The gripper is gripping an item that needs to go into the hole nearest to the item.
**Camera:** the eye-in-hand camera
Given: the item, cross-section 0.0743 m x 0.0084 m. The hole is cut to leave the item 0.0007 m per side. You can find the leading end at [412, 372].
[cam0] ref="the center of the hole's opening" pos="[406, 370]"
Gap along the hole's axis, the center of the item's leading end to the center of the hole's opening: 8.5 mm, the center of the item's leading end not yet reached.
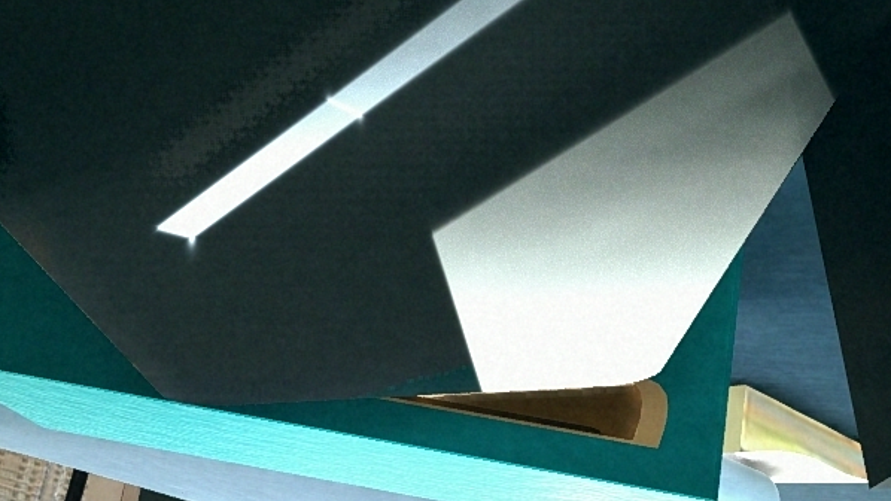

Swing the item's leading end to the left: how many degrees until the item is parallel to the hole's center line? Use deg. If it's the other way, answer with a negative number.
0

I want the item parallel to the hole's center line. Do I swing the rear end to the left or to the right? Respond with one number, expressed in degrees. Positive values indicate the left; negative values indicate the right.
0

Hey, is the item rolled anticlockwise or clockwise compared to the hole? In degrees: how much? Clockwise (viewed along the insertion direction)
13° anticlockwise

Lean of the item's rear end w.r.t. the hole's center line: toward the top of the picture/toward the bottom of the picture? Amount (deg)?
2° up

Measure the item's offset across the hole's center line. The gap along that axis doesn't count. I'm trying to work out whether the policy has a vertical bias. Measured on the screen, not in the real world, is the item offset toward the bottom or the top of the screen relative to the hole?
Bottom

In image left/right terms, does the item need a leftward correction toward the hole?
Yes

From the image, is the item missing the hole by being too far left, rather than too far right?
No

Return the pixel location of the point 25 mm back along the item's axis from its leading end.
[406, 316]

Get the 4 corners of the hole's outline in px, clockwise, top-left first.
[186, 301], [644, 381], [636, 441], [171, 358]

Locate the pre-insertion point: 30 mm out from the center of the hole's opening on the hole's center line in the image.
[399, 313]

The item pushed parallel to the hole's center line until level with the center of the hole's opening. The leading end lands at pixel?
[413, 385]

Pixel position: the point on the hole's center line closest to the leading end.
[405, 355]

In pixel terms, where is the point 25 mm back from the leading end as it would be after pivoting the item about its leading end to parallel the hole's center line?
[407, 324]
